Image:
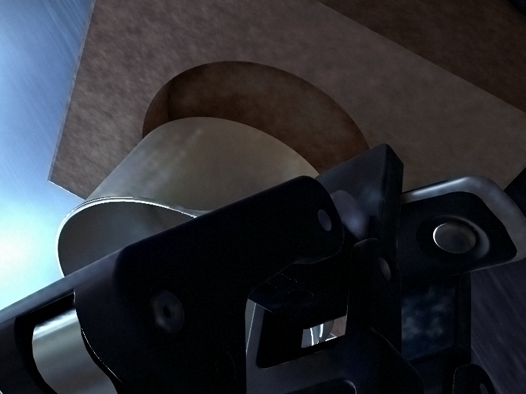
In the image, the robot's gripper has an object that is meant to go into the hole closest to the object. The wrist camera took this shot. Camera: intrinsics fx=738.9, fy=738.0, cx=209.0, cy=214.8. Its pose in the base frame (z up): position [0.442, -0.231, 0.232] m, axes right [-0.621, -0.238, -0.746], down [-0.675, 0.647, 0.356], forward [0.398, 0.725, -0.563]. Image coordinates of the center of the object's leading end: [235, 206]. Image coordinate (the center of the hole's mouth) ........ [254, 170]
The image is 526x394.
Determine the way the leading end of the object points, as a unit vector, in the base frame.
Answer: [0.45, -0.08, -0.89]
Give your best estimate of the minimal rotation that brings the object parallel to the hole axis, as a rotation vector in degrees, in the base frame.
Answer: [4, -2, 2]
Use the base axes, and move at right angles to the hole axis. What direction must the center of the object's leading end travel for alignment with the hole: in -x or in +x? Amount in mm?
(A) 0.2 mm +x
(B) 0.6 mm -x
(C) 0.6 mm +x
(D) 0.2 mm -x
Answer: B
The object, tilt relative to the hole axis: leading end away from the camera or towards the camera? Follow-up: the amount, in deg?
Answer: towards, 4.7 deg
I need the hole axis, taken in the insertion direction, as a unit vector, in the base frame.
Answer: [0.48, 0.00, -0.88]
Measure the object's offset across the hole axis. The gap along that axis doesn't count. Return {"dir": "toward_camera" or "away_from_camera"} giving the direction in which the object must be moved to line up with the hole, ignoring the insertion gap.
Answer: {"dir": "toward_camera"}
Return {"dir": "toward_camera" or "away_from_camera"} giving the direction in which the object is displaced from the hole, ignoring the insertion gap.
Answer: {"dir": "away_from_camera"}
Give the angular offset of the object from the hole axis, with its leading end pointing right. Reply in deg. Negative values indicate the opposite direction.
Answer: 1.3
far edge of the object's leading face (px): [204, 264]
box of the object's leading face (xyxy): [134, 114, 345, 284]
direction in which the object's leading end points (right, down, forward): [0.40, -0.67, 0.62]
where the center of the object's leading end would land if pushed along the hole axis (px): [242, 192]
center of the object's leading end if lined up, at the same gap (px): [246, 184]
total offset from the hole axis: 12.0 mm
